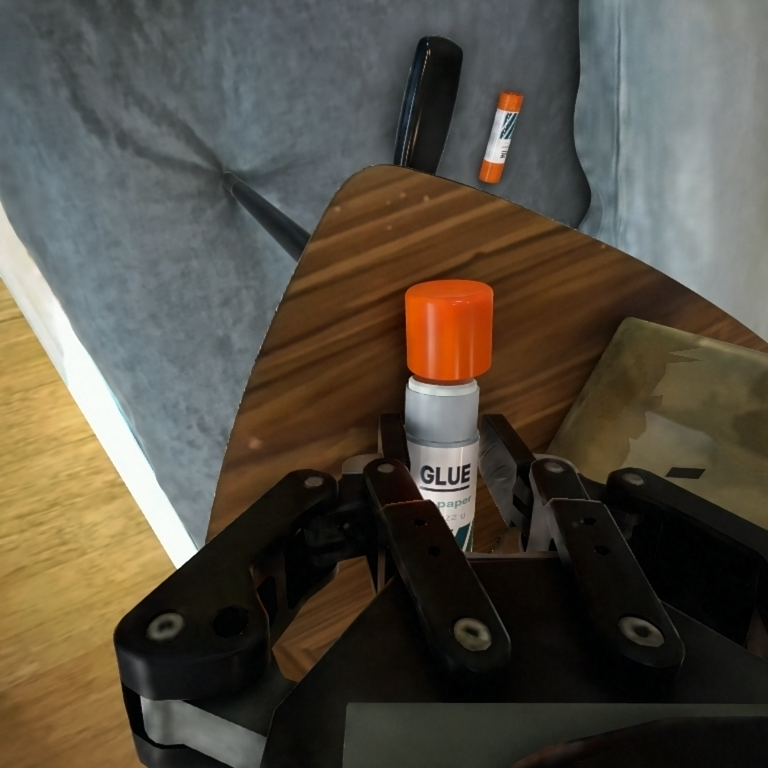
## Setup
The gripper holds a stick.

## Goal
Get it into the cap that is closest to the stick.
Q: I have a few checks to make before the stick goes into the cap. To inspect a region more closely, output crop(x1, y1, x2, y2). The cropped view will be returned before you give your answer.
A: crop(270, 250, 510, 490)
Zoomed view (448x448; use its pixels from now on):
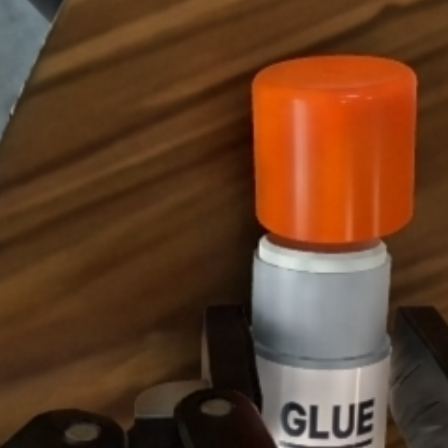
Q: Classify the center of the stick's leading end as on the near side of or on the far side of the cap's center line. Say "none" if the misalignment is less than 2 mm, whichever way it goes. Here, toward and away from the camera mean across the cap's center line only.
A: none
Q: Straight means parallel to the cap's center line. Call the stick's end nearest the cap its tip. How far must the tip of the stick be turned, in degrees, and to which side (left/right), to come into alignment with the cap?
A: 3.0 degrees, left
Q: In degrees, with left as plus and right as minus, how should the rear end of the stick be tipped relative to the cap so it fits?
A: -3.0°
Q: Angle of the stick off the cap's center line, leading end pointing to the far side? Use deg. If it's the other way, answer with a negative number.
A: +9.4
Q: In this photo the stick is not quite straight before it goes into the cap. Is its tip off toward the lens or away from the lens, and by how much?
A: Away from the lens, 9.4°
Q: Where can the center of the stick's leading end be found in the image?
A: [322, 237]
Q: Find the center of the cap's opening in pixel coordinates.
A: [334, 212]
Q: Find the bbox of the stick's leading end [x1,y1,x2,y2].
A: [260, 222, 386, 254]
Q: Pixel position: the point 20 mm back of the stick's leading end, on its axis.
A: [318, 342]
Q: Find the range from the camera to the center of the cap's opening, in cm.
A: 16.2 cm
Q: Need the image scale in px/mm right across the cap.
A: 5.7
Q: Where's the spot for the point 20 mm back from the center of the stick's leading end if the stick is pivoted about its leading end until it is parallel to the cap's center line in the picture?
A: [323, 335]
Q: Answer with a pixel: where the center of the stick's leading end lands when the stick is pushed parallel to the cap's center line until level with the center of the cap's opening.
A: [322, 213]
